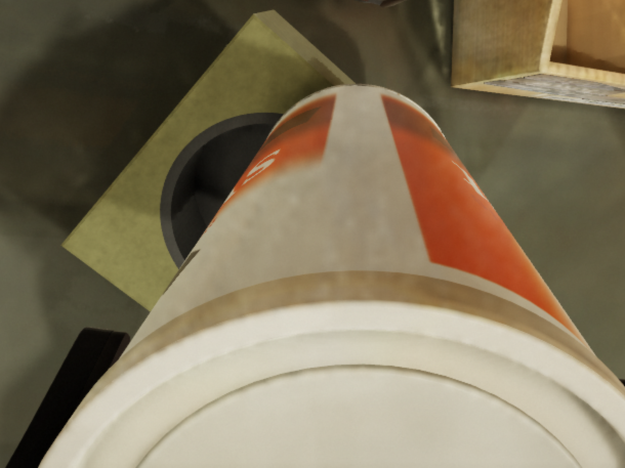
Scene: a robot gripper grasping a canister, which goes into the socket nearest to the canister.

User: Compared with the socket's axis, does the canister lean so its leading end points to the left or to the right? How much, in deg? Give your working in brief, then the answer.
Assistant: Leading end at (356, 181)
50 mm back along its center line: (356, 225)
If it were straight, that would be at (357, 228)
The difference has a component of 1.9 px to the left
At about 3.22 px/mm, that's 1.9 / 3.22 = 0.6 mm
Its tail end leans asin(0.6 / 50) = 1° that way, so its leading end points to the right
=> 1° right
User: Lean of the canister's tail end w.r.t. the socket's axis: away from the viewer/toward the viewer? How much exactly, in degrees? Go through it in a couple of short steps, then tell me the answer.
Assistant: Leading end at (356, 181)
50 mm back along its center line: (356, 225)
If it were straight, that would be at (357, 228)
The difference has a component of 2.9 px toward the viewer
At about 3.03 px/mm, that's 2.9 / 3.03 = 1.0 mm
Its tail end leans asin(1.0 / 50) = 1° that way, so its leading end points away from the viewer
=> 1° toward
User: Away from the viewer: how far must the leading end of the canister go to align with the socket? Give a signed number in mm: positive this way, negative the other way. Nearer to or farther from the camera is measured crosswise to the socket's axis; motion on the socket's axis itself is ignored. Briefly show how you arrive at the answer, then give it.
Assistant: Leading end at (356, 181), socket at (269, 219)
Gap along the axis ≈ 2.5 mm
Pushed straight in, it lands at (355, 180)
Its miss has a component of 54.4 px toward the viewer
Scale that way ≈ 2.4 px/mm
Offset = 54.4 / 2.4 = 22.7 mm
=> +22.7
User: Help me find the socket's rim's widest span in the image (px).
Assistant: 197
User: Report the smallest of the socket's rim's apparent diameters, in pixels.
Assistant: 182
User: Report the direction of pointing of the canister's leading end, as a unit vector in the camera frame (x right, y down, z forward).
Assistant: [0.00, -0.26, 0.97]
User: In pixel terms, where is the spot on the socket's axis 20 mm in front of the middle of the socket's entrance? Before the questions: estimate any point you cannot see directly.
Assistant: (262, 238)
